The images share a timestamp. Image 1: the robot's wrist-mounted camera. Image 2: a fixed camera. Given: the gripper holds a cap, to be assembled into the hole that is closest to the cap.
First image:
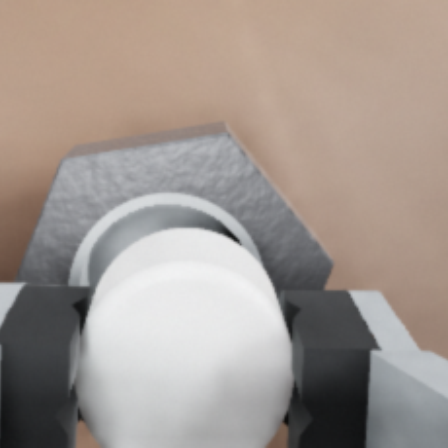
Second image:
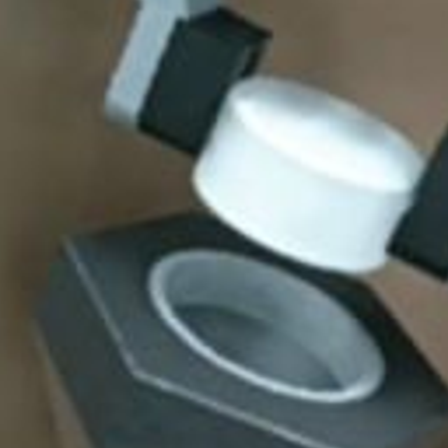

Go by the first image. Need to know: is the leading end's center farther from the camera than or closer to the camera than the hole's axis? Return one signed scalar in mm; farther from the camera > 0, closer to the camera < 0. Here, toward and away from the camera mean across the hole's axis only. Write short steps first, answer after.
The first image: leading end at (184, 320), hole at (167, 292)
The second image: leading end at (291, 214), hole at (269, 321)
Let g be the gap along the axis, d the offset away from the first image's camera, and s the offset to the right in the first image
s ≈ 3.3 mm
In the first image it looks 3.8 mm out along the axis: 0.42 g + 0.91 d - 0.03 s = 3.8
In the second image it looks 14.9 mm out along the axis: 0.9 g + 0.44 d + 0.04 s = 14.9
Solving: g = 18.5 mm, d = -4.2 mm
Final answer: -4.2

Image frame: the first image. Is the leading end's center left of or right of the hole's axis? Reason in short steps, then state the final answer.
Leading end at (184, 320), hole at (167, 292)
Gap along the axis ≈ 18.5 mm
Pushed straight in, it lands at (186, 270)
Its miss has a component of 17.4 px right
Scale that way ≈ 5.29 px/mm
Offset = 17.4 / 5.29 = 3.3 mm
Final answer: Right

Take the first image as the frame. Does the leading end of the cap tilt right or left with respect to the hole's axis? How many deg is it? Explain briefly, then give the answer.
Leading end at (184, 320)
10 mm back along its center line: (184, 358)
If it were straight, that would be at (183, 357)
The difference has a component of 1.1 px right
At about 7.2 px/mm, that's 1.1 / 7.2 = 0.2 mm
Its rear end leans asin(0.2 / 10) = 1° that way, so its leading end points left
Final answer: Left, 1°
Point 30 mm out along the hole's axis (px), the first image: (157, 394)
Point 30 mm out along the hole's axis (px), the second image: (353, 148)
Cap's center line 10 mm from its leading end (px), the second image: (320, 153)
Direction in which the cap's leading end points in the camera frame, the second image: [-0.41, 0.83, 0.37]
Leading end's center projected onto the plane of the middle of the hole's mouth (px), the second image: (240, 321)

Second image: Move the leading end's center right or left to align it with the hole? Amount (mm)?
Right, 3.7 mm

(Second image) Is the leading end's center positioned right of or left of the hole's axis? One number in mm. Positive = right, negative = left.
-3.7
